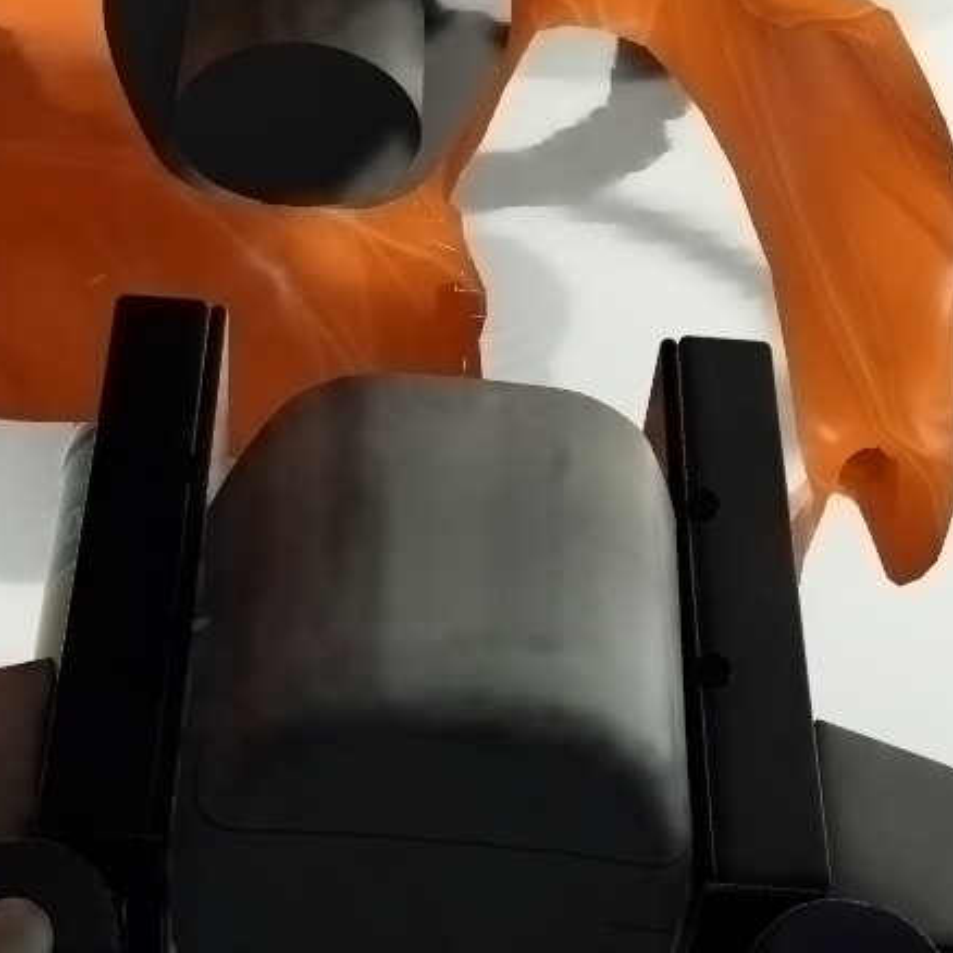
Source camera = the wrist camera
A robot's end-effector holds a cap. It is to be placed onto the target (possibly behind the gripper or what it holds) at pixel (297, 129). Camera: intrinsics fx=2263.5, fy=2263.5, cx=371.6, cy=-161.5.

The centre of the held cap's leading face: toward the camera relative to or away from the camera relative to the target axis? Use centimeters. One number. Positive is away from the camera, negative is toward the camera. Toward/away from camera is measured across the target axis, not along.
0.67
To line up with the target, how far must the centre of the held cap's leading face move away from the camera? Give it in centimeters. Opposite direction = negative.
-0.67
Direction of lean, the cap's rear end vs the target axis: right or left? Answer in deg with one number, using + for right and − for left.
-1
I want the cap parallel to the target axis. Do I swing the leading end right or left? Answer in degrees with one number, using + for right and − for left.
-1
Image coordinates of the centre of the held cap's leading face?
(434, 586)
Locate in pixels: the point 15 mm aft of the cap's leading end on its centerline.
(427, 817)
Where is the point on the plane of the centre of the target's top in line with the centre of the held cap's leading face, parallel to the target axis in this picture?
(440, 197)
